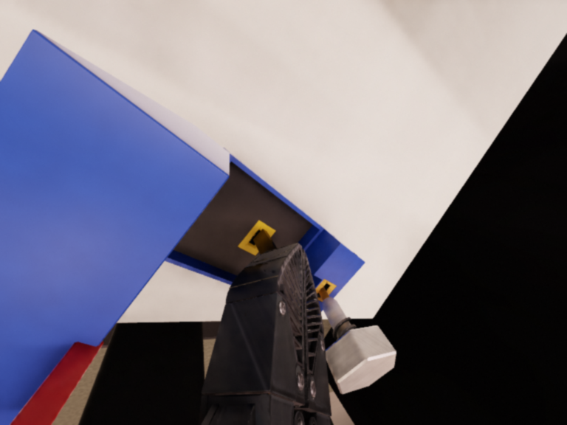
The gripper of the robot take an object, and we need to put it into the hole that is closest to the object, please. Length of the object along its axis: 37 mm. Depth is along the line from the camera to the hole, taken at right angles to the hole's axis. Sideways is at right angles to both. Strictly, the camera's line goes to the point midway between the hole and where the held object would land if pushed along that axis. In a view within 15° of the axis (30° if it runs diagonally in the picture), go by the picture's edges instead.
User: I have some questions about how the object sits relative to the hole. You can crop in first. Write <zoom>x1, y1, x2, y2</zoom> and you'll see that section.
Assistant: <zoom>210, 180, 310, 280</zoom>
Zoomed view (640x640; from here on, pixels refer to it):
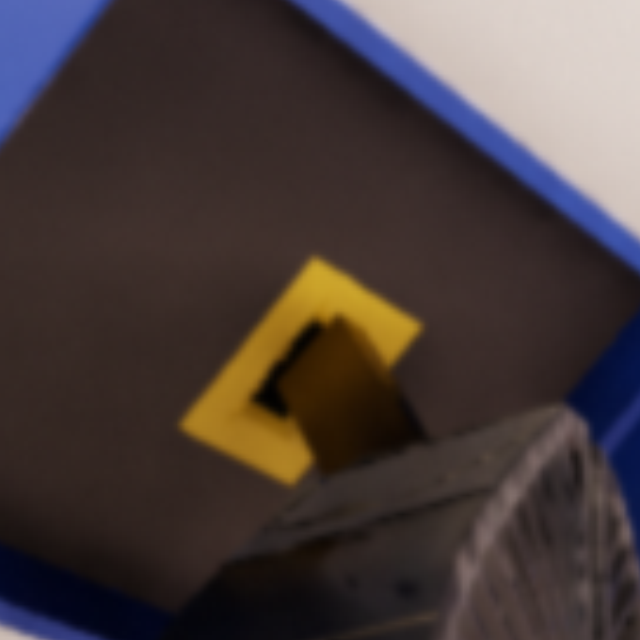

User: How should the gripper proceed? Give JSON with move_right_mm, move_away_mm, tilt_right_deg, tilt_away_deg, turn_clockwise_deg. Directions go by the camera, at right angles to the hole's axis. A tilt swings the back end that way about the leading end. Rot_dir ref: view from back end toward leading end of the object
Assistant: {"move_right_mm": -2.9, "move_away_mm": 1.9, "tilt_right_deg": 0, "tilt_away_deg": -1, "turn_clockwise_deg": -2}

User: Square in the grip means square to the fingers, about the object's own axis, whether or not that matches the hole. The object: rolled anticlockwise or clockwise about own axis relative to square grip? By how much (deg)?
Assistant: 14° anticlockwise

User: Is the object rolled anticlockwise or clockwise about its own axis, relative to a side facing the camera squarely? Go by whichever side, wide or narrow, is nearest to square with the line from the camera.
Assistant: anticlockwise
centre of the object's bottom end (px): [320, 356]
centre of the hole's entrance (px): [303, 376]
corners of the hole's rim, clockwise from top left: [317, 314], [365, 344], [289, 436], [240, 409]
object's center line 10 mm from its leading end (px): [345, 401]
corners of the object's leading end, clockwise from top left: [338, 311], [364, 329], [302, 400], [275, 383]
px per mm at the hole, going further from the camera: 6.9
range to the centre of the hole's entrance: 15.4 cm
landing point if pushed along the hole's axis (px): [318, 353]
